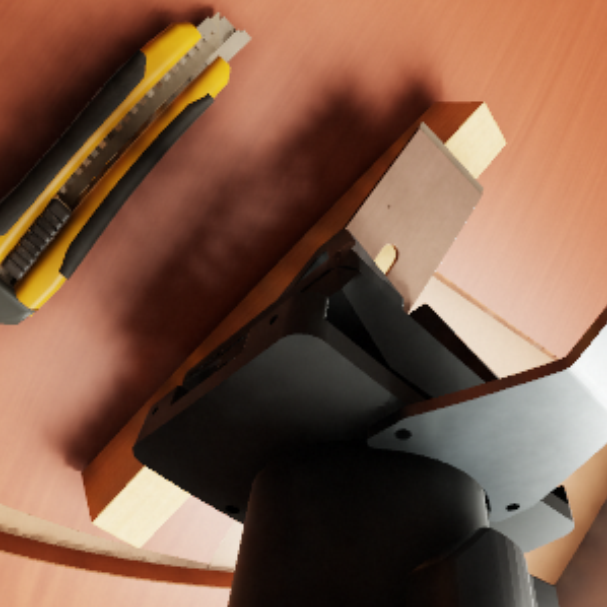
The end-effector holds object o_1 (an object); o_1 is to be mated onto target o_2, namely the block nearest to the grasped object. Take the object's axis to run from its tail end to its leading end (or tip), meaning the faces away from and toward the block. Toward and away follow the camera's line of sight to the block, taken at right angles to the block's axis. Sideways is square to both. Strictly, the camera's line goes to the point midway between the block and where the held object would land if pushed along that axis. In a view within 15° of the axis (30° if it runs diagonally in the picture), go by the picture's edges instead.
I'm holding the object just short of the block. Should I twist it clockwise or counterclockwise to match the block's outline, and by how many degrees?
Clockwise, 4 degrees.
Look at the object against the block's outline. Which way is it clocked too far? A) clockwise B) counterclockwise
B
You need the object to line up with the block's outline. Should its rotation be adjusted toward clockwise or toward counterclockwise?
It should be adjusted toward clockwise.
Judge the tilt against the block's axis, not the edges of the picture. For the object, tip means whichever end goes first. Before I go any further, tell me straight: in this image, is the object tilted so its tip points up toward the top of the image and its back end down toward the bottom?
No
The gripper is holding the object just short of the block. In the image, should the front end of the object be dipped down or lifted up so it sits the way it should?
up
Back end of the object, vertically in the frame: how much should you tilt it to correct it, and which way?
9°, down
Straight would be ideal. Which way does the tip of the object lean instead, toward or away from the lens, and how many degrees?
Away from the lens, 11°
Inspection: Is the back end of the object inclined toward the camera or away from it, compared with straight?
The back end is inclined 11° toward the camera.
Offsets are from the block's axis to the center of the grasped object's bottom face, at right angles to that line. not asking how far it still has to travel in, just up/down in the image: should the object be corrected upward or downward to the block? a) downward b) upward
a
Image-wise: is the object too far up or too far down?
Too far up
